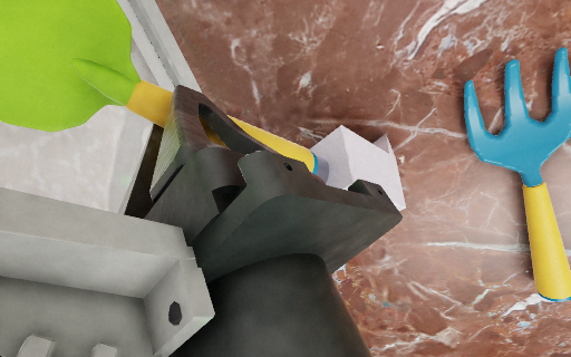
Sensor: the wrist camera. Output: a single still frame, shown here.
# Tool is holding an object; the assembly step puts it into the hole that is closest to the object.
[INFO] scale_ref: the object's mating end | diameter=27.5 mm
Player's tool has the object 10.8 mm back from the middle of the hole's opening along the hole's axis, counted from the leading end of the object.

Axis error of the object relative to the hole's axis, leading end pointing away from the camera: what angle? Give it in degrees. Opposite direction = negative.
1
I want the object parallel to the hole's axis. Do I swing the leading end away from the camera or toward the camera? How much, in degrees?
Toward, 1 degree
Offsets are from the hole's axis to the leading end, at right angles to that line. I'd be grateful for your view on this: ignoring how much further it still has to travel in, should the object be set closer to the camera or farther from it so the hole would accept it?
farther
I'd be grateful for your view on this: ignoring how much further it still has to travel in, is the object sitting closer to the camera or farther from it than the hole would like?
closer
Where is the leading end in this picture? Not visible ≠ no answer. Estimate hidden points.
[303, 172]
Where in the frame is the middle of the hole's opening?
[312, 177]
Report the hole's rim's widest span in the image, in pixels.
45 px
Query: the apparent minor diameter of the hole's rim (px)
28 px
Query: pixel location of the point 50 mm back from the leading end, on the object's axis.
[234, 140]
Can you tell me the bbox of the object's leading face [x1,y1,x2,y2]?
[289, 152, 319, 193]
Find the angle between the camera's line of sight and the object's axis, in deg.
53 degrees
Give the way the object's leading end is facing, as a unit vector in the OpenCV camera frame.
[0.75, 0.32, 0.57]
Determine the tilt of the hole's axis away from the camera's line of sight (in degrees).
52 degrees
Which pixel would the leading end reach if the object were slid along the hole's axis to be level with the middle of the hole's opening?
[316, 178]
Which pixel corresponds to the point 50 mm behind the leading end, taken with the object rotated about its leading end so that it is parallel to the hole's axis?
[234, 141]
